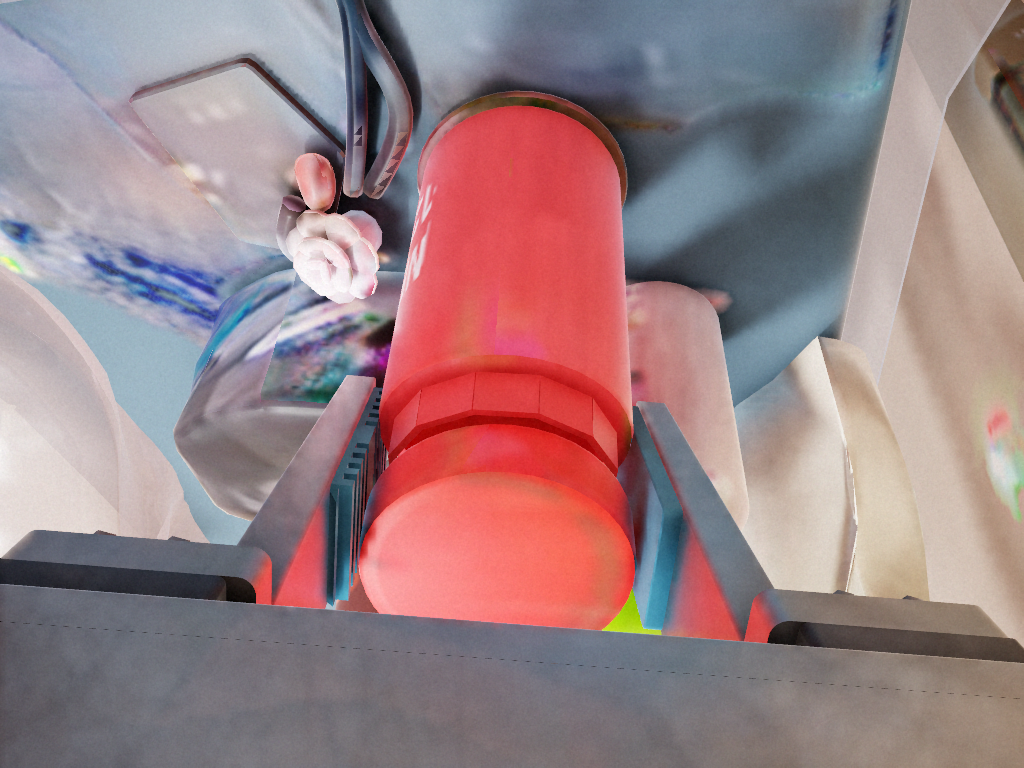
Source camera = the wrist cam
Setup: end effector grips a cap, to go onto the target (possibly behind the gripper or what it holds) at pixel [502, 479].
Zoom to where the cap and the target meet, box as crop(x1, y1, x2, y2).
crop(270, 290, 690, 710)
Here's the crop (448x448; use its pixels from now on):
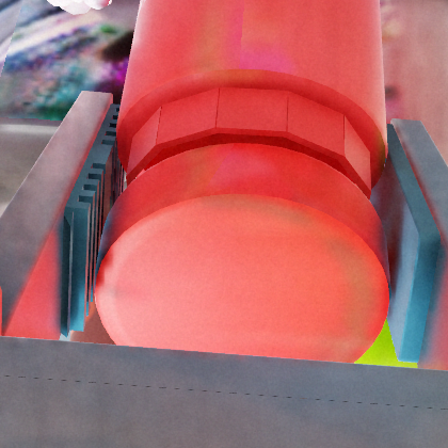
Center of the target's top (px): [247, 202]
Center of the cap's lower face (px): [244, 251]
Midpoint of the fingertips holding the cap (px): [247, 162]
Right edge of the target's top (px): [370, 210]
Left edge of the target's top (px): [125, 194]
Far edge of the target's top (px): [243, 263]
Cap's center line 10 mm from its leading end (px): [242, 296]
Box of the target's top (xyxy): [126, 128, 369, 263]
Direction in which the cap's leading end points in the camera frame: [0.02, -0.58, 0.82]
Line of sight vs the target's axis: 57°
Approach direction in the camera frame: [0.05, -0.77, 0.64]
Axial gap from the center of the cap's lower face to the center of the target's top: 0.0065 m
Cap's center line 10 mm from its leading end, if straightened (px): [240, 306]
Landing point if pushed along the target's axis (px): [246, 218]
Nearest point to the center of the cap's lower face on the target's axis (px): [245, 236]
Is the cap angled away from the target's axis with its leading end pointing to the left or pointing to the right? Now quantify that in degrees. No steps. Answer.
1° left
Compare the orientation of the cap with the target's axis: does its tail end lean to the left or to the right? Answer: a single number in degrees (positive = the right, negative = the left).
1
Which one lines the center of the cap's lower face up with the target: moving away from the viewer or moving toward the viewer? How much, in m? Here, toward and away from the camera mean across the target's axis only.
0.0050 m toward
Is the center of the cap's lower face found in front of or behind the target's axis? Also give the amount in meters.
0.0050 m behind
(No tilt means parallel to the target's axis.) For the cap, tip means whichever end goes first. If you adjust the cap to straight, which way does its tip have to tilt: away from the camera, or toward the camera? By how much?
Toward the camera, 15 degrees
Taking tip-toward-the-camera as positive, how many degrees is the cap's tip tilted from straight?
-15 degrees
